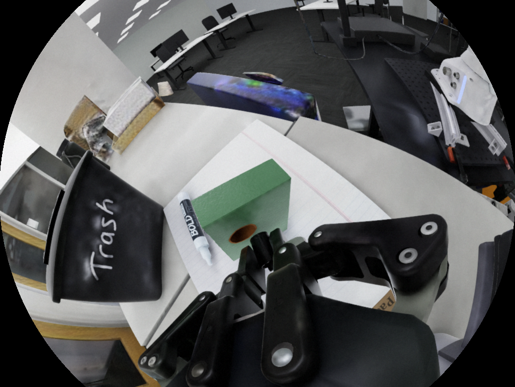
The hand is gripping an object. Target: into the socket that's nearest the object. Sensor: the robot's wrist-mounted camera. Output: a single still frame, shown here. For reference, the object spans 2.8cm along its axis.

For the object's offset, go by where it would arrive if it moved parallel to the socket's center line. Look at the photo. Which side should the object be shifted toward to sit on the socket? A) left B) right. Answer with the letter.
A
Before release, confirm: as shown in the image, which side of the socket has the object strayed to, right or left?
Right
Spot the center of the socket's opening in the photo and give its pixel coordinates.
(243, 234)
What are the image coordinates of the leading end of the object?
(258, 236)
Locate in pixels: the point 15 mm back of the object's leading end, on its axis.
(267, 253)
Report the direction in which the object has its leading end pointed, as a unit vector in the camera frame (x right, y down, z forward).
[-0.42, -0.71, 0.56]
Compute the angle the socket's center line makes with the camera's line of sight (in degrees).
66°
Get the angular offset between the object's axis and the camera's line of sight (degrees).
69°
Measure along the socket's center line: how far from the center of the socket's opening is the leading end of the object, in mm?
8.7 mm
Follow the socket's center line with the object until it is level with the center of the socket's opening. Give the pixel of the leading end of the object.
(252, 228)
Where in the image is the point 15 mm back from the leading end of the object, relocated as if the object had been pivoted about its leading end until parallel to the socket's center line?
(269, 252)
